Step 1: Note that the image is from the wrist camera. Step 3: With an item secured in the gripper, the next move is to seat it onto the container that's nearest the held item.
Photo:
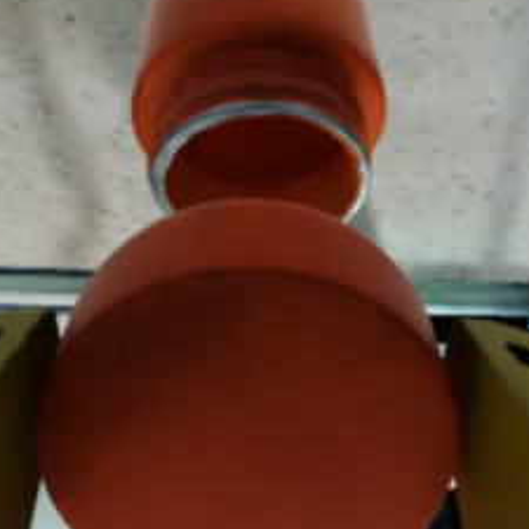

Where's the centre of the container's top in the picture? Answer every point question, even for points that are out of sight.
(260, 186)
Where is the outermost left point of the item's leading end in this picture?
(75, 358)
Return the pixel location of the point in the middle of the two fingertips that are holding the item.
(250, 346)
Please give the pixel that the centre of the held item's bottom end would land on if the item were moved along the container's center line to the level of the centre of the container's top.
(248, 166)
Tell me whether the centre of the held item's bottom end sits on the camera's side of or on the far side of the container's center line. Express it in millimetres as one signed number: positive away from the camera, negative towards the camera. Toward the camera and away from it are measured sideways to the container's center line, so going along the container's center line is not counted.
-6
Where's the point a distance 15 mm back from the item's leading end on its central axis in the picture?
(248, 435)
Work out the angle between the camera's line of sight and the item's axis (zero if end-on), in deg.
38°
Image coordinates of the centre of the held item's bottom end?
(249, 356)
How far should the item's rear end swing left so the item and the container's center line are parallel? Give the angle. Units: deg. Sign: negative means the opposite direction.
-1
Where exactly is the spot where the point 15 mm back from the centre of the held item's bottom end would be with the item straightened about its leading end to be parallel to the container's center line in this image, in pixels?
(250, 467)
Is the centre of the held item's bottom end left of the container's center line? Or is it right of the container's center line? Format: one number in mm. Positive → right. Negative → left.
-2
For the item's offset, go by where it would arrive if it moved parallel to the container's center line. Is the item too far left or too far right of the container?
left
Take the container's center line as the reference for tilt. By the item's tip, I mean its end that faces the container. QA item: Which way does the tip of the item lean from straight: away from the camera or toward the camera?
The tip leans 25° away from the camera.
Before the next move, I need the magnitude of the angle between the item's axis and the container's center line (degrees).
25°
